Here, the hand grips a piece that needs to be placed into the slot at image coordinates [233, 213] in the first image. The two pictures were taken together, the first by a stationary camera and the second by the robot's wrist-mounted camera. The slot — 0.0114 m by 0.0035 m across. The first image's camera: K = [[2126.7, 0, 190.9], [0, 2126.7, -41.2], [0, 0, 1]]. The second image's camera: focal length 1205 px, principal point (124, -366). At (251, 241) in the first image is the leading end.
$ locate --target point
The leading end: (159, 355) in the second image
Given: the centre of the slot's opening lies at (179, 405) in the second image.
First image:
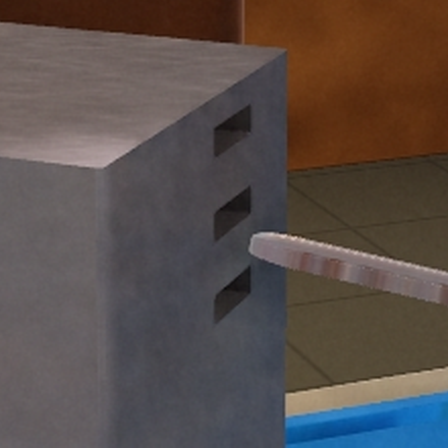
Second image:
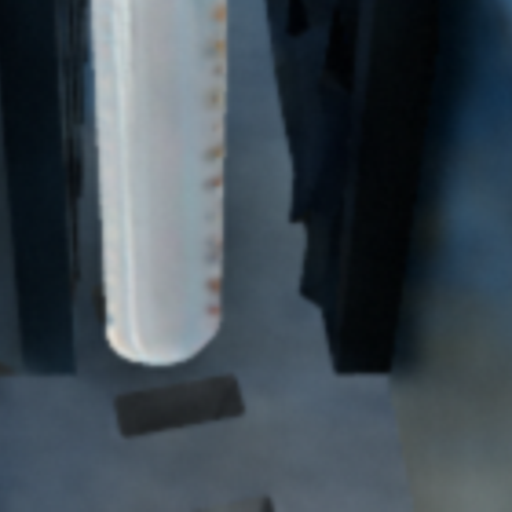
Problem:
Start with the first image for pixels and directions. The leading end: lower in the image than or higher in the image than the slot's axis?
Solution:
Lower
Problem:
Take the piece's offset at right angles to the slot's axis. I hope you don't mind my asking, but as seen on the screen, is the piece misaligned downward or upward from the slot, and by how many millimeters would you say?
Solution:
Downward, 3 mm
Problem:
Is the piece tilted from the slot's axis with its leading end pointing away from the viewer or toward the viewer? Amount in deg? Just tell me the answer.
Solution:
Toward, 9 degrees
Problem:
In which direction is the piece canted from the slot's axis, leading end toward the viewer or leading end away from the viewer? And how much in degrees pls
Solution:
Toward, 9 degrees
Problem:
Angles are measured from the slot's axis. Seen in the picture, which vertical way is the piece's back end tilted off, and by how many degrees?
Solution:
Down, 6°
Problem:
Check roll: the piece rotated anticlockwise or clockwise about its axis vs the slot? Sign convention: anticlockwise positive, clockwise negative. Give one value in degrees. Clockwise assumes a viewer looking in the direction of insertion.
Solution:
-11
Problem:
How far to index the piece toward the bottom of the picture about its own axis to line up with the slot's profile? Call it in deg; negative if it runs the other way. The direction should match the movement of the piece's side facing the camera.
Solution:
11
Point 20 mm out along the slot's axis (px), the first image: (402, 234)
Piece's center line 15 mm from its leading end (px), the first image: (379, 271)
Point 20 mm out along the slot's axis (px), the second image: (219, 281)
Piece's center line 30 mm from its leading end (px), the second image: (156, 112)
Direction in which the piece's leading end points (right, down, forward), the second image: [0.02, 0.90, 0.44]
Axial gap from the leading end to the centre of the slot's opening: 2 mm
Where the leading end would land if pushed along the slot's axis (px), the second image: (156, 365)
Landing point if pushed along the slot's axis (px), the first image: (237, 239)
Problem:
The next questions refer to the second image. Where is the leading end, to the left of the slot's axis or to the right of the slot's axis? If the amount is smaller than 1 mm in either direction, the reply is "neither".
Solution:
Left
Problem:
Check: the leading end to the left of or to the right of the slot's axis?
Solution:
Left
